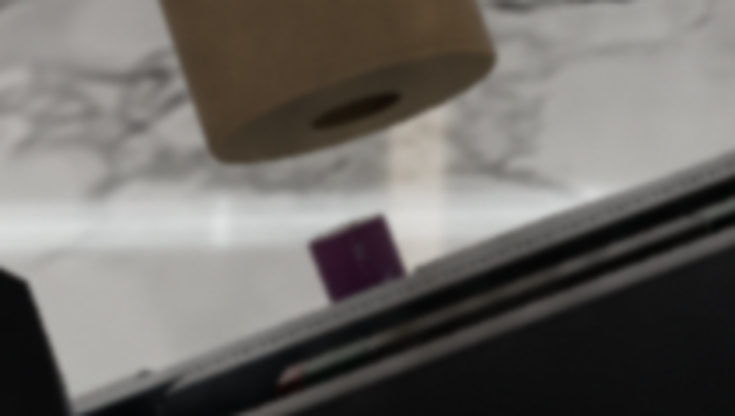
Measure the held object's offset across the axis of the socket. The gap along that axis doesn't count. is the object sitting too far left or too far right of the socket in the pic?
too far left

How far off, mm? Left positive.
6.0 mm

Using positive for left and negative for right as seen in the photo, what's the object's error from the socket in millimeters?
+6.0 mm

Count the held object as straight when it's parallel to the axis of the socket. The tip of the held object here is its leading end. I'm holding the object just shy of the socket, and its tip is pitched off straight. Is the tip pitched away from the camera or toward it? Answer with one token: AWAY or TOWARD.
TOWARD

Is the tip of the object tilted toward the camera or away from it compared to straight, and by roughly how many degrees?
Toward the camera, 11°
